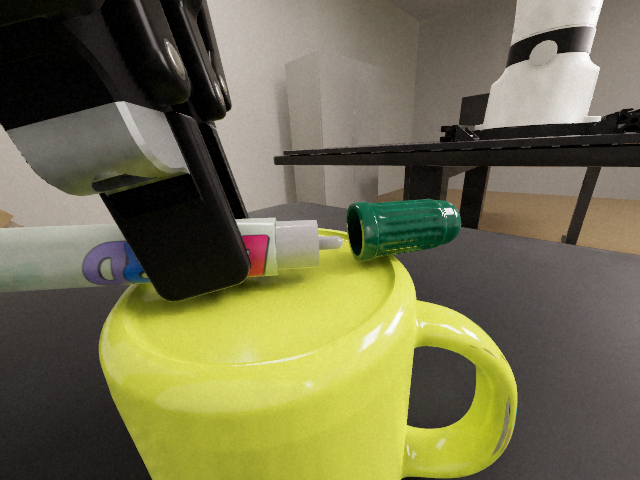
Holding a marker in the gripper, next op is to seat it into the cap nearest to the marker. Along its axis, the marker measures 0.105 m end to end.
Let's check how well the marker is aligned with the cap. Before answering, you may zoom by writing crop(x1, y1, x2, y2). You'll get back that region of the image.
crop(200, 150, 410, 360)
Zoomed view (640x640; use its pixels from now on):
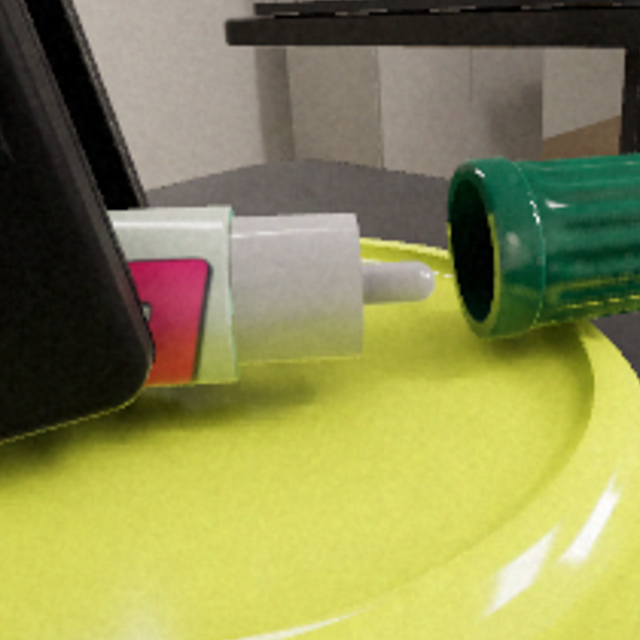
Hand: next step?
Swing the marker's tail end 4 degrees down in the image and 2 degrees closer to the camera, pivoting on its leading end. Shift the marker 2.6 mm up in the image and 5.5 mm farther from the camera. Then slide it straight in.
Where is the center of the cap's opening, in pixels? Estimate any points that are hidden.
[470, 250]
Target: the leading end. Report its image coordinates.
[435, 281]
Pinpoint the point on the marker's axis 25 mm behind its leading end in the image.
[166, 294]
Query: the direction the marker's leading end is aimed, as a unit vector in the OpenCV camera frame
[0.99, -0.05, 0.10]
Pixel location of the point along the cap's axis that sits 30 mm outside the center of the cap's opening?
[174, 284]
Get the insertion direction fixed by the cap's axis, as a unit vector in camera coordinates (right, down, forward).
[0.98, -0.11, 0.14]
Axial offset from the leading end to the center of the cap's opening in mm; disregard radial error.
5.4 mm
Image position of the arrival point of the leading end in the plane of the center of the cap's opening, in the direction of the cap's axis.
[490, 274]
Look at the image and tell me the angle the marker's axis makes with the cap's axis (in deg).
4 degrees
